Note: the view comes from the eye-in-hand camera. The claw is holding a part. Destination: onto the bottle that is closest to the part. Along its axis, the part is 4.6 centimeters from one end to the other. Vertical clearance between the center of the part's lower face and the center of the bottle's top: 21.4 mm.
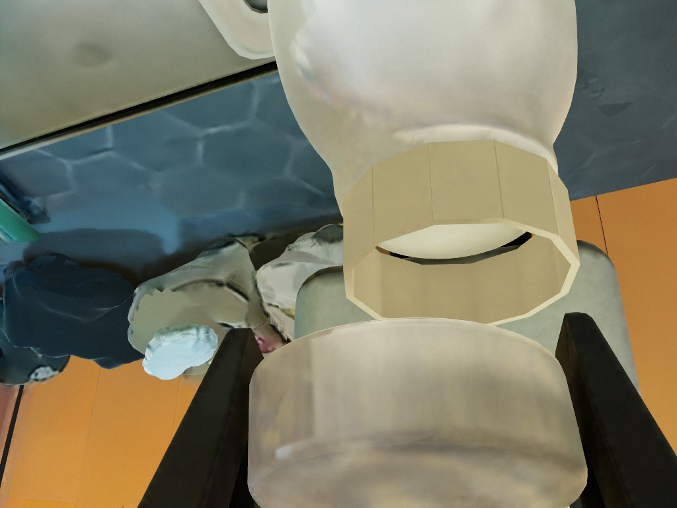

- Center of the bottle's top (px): [458, 281]
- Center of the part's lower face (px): [404, 381]
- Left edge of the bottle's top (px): [343, 287]
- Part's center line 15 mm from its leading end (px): [407, 487]
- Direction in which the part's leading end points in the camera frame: [0.02, -0.85, 0.53]
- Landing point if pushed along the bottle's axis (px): [399, 252]
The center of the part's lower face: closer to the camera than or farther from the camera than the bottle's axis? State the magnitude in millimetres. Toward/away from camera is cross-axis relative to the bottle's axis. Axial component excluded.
Closer, 11 mm
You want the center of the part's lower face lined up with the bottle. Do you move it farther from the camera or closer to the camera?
Farther
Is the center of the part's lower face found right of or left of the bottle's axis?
Left
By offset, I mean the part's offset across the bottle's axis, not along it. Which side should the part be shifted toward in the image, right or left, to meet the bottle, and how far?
Right, 9 mm
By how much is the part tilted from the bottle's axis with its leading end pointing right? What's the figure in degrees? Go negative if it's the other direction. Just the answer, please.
0.7
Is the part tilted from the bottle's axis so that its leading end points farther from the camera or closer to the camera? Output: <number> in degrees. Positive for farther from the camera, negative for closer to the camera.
1.1
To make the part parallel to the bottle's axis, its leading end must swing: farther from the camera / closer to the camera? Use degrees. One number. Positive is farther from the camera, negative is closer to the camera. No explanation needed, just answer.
-1.1
